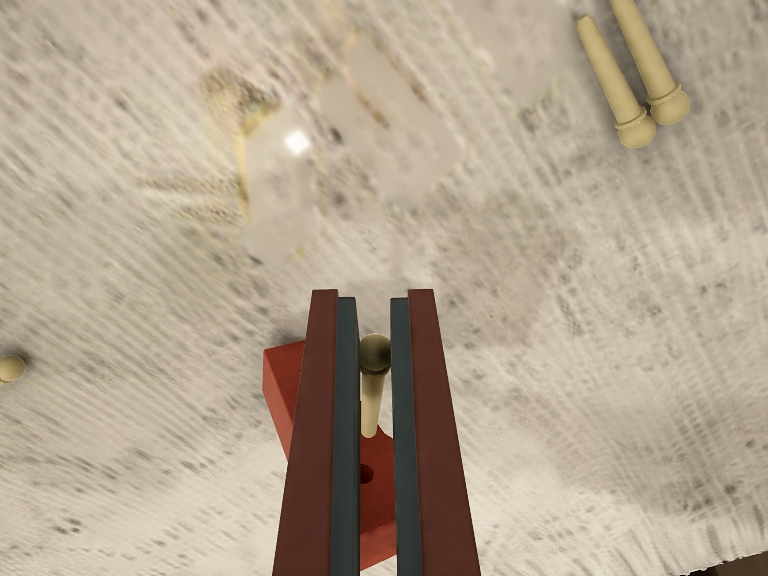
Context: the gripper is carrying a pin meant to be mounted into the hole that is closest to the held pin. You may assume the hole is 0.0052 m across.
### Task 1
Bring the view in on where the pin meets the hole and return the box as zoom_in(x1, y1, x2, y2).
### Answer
zoom_in(300, 340, 500, 540)
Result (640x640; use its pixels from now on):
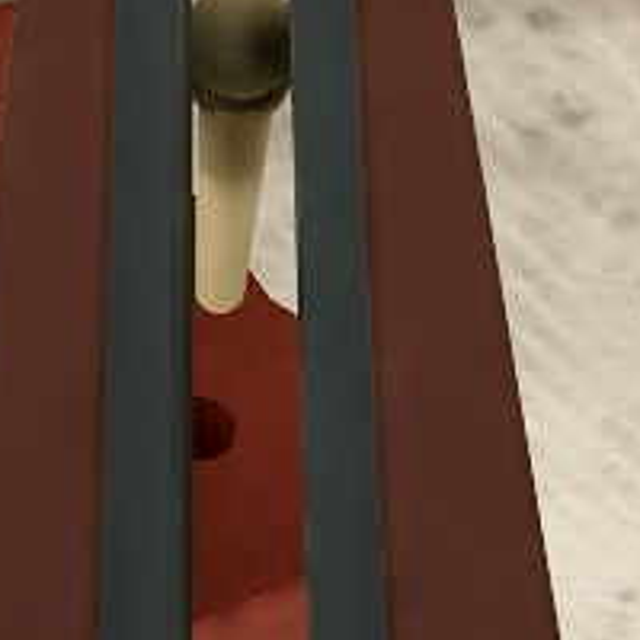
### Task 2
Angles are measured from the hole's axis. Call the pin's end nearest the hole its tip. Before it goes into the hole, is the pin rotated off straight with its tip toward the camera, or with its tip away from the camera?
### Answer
It's rotated with its tip away from the camera.
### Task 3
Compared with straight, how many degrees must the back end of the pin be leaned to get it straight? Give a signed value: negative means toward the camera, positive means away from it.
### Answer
+4°
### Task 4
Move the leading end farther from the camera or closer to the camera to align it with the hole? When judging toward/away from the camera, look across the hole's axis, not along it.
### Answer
closer
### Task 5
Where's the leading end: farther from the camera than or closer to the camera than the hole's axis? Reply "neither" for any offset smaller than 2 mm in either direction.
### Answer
farther
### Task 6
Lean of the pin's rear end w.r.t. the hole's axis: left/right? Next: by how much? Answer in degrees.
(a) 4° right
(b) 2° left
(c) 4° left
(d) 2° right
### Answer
c
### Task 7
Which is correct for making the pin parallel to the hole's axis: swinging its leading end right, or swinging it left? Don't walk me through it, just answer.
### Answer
left
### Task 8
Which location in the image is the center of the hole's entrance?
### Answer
(200, 427)
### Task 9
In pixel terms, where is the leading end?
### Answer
(218, 299)
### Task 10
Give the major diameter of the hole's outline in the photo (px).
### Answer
73 px
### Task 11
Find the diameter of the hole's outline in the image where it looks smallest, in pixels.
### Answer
62 px
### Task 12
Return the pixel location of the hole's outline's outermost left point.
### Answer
(164, 419)
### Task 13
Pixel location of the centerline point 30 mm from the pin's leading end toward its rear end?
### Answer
(244, 2)
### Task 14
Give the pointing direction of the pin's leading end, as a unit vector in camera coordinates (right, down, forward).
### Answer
[-0.07, 0.76, 0.65]
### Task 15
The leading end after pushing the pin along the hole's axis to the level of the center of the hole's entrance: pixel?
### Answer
(205, 362)
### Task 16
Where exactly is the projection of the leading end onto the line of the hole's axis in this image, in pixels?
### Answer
(213, 365)
